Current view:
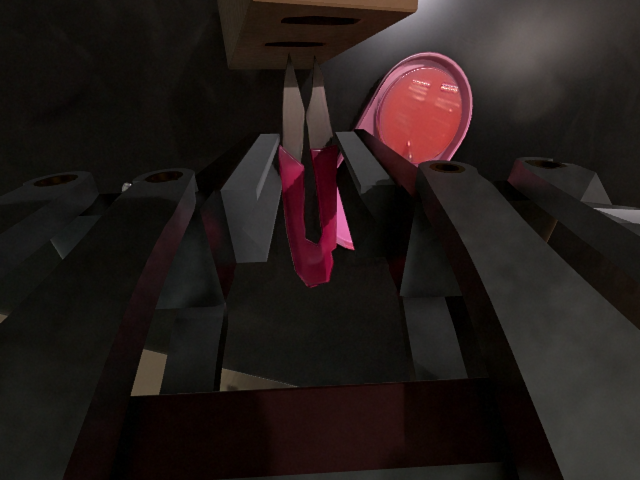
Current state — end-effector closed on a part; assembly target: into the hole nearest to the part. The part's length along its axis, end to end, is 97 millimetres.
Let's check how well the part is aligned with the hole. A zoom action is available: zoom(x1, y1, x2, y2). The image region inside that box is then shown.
zoom(210, 0, 430, 220)
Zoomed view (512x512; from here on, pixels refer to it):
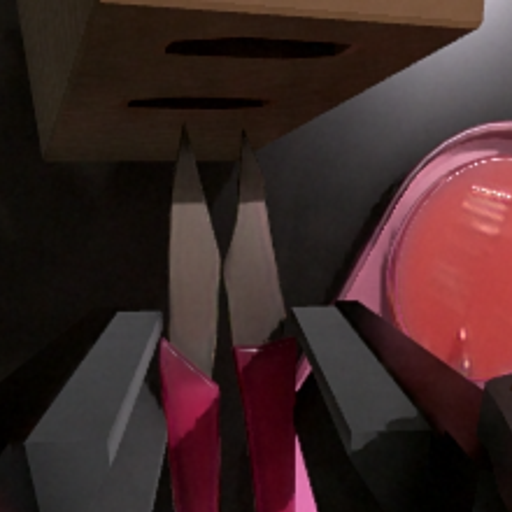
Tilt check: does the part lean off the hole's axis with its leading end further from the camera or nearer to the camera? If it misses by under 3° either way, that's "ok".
ok
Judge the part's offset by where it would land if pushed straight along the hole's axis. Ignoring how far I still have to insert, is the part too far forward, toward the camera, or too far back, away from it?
It's too far forward.
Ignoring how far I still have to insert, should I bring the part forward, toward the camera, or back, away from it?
I should bring it back.
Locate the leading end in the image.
(213, 122)
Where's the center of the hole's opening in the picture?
(200, 103)
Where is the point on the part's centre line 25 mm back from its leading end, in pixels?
(224, 298)
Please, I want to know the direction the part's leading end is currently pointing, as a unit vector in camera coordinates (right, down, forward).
[-0.05, -0.92, -0.40]
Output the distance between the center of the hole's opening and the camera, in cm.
12.1 cm
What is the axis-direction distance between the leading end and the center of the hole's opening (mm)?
3.0
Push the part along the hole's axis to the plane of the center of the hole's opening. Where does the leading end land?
(211, 98)
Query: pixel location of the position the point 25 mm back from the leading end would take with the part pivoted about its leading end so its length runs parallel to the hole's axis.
(225, 298)
